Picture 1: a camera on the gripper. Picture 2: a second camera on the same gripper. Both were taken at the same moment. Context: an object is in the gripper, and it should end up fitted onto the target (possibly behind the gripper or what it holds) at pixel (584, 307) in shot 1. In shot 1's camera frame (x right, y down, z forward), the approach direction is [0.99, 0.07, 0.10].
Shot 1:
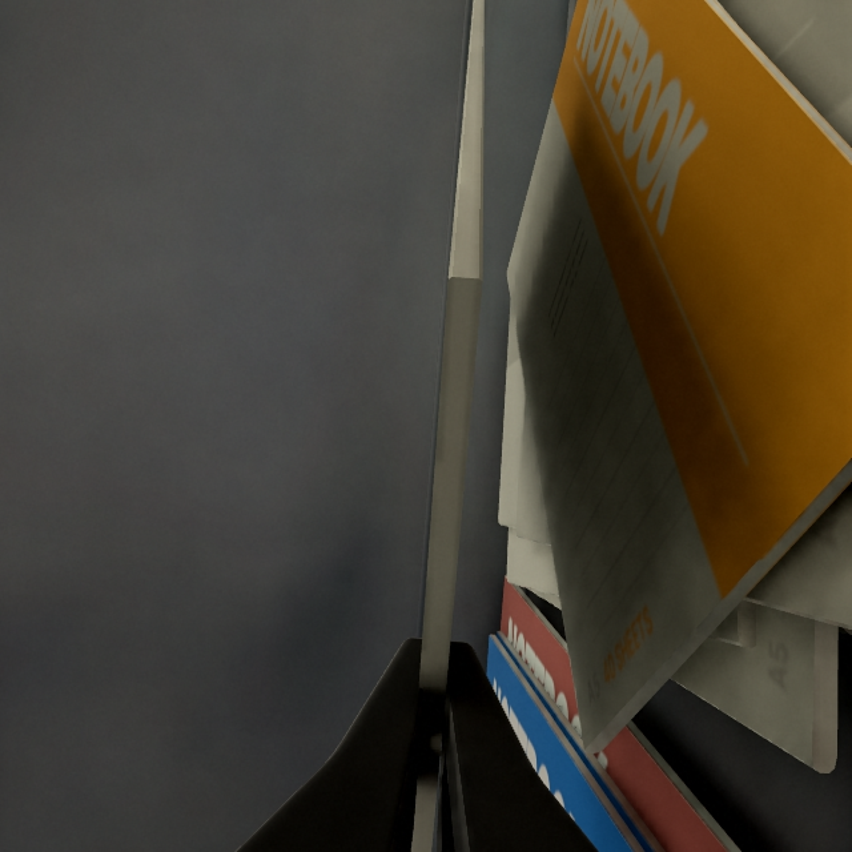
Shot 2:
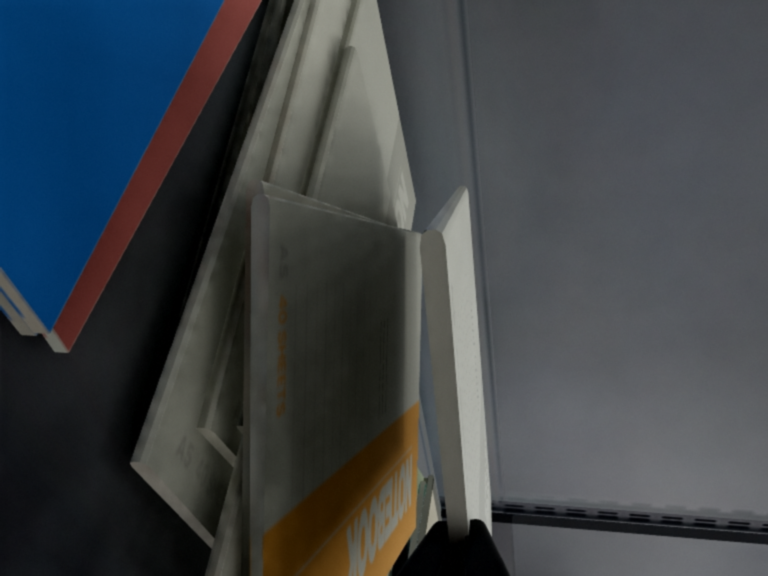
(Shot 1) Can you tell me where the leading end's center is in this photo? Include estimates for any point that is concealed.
(461, 347)

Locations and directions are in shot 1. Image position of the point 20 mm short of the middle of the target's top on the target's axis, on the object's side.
(514, 301)

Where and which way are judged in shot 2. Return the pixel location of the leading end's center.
(466, 423)

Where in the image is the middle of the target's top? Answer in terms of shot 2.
(370, 395)

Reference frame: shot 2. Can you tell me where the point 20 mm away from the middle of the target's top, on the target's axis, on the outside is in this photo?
(426, 397)

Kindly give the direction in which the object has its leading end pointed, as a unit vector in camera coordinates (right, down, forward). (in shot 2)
[-0.99, 0.09, 0.14]

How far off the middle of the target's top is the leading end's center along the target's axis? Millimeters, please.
36.7 mm

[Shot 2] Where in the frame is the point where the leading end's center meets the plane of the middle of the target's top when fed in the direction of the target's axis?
(351, 417)

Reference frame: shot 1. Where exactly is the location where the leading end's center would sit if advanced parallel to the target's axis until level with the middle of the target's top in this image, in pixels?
(605, 359)

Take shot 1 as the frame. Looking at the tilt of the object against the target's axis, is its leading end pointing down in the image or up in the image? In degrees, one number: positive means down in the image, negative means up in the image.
-1

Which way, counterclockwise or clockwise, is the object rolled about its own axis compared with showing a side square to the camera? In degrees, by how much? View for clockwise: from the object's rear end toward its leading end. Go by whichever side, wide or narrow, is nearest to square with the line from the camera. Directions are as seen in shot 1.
Clockwise, 32°

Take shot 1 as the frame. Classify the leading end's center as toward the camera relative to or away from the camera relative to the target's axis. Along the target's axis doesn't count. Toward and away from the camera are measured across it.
Toward

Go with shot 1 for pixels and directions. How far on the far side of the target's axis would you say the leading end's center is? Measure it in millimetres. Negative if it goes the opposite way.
-21.7

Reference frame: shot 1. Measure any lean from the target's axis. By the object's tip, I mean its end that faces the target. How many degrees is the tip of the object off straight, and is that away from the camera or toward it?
8°, toward the camera

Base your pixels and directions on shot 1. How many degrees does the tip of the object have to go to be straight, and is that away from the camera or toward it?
8°, away from the camera

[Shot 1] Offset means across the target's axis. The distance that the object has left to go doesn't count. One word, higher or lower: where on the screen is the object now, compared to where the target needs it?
lower

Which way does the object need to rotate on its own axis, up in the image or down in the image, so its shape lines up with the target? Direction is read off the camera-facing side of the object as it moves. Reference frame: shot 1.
Down

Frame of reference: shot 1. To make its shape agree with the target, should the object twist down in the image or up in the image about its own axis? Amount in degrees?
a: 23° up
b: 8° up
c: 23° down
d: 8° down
d

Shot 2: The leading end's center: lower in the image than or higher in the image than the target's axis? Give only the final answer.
Lower

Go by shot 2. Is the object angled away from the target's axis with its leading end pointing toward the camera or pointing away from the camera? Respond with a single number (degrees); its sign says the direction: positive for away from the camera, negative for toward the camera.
-4

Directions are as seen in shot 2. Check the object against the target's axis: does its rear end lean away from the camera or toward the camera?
Away
